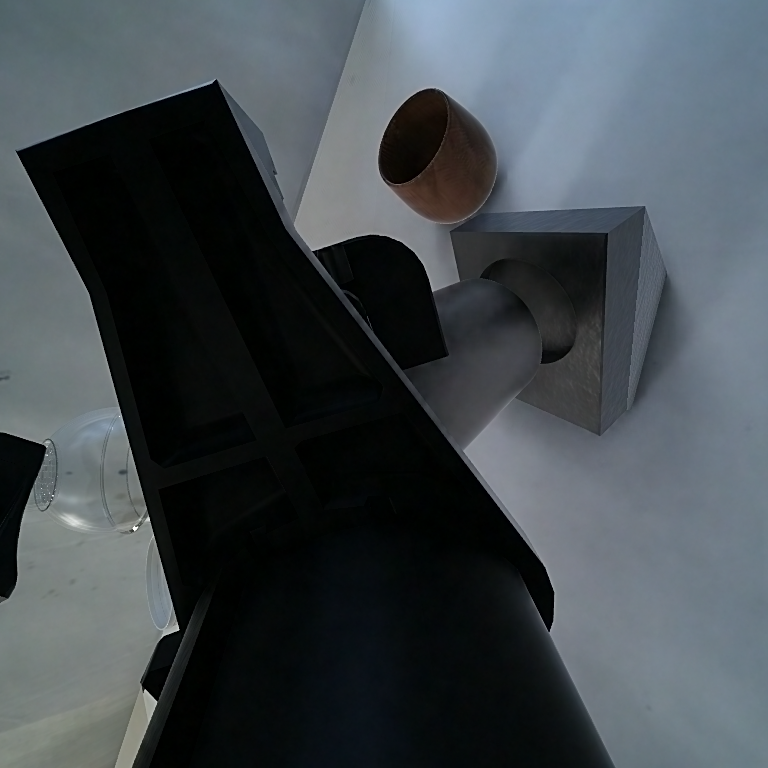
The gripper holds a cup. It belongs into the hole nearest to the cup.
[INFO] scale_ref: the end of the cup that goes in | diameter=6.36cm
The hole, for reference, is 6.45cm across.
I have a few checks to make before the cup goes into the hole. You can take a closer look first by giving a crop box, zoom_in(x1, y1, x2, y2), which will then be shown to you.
zoom_in(340, 160, 660, 480)
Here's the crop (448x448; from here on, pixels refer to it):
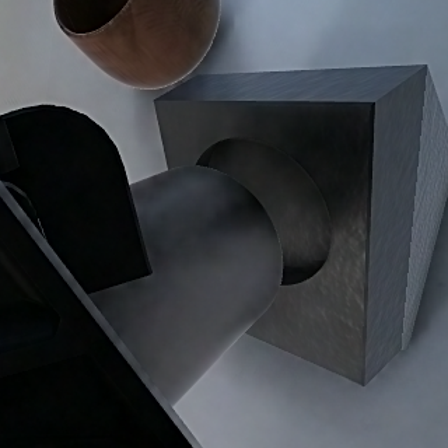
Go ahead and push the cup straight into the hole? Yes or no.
No. Tilt the cup's rear end 2 degrees toward the bottom of the picture and 10 degrees to the far side, pivoting on its leading end. Shift the cup 1.3 mm toward the bottom of the picture and 4.8 mm to the far side. Then slide it straight in.
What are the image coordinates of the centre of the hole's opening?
(253, 216)
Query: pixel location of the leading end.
(205, 247)
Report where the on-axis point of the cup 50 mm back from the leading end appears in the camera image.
(109, 309)
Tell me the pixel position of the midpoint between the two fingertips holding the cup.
(26, 354)
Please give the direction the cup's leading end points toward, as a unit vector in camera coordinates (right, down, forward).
[0.75, -0.46, 0.47]
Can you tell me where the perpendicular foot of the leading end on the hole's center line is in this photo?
(201, 254)
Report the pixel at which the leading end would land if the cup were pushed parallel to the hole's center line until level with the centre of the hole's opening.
(258, 208)
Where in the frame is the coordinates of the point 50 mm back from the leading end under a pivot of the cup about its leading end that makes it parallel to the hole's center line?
(103, 322)
